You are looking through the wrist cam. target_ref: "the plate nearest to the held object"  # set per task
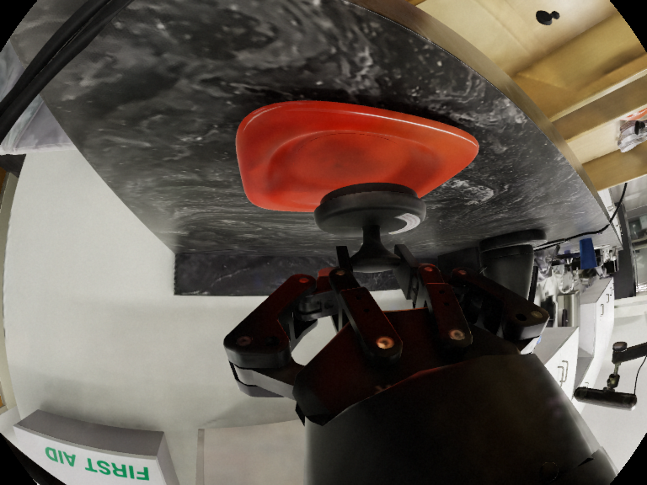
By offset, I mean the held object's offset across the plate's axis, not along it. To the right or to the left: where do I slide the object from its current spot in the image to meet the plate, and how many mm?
To the left, 12.5 mm
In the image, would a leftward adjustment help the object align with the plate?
Yes
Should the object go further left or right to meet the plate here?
left
